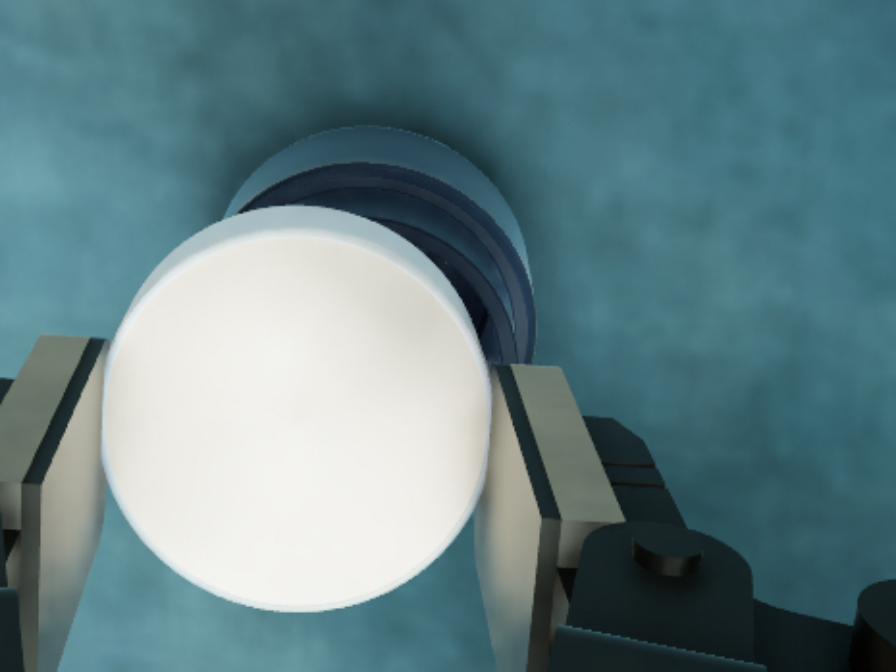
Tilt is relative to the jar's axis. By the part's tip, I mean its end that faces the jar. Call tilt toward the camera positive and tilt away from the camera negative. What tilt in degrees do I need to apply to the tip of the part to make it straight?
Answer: +7.6°

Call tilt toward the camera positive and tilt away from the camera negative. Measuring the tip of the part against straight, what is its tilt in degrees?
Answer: -7.6°

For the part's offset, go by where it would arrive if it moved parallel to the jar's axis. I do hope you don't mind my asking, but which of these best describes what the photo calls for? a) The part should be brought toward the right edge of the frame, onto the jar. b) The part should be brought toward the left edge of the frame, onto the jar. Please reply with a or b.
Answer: a

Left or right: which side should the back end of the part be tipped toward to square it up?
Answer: Left

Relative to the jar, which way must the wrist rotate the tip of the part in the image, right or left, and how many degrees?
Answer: Right, 2.7 degrees

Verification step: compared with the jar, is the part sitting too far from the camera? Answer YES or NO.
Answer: NO
